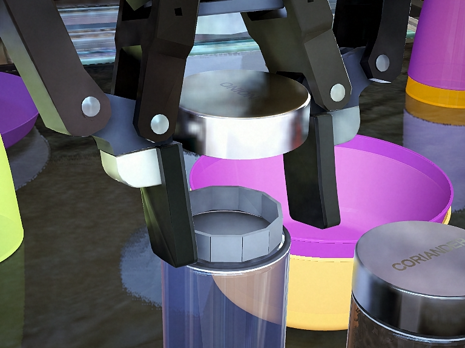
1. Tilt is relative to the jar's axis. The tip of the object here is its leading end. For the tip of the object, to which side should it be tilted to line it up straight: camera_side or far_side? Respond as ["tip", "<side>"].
["tip", "camera_side"]
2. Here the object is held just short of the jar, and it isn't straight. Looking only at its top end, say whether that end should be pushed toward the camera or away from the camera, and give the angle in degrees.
Away from the camera, 2°
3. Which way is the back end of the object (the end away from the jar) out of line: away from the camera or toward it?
Toward it
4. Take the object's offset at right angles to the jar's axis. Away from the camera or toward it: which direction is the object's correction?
Away from the camera.
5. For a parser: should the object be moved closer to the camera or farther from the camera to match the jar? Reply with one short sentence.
It should be moved farther from the camera.
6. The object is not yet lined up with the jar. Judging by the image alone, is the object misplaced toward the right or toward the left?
Toward the right
